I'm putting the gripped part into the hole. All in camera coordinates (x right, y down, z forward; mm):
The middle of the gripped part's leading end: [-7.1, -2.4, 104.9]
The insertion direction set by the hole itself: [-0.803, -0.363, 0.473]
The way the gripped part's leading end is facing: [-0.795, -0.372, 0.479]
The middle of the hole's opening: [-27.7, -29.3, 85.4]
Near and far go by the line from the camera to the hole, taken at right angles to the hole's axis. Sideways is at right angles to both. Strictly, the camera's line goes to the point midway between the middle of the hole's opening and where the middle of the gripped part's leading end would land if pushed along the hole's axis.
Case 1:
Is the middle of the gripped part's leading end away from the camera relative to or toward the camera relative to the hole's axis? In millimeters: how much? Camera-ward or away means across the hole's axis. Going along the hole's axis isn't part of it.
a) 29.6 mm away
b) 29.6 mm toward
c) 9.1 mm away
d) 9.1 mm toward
a
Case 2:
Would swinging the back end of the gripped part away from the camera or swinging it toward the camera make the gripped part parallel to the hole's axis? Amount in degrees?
0.5 degrees away
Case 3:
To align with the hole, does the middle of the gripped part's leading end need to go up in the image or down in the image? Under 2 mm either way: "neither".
Up
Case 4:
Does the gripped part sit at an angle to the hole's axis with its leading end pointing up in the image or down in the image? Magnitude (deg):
0.6 degrees up
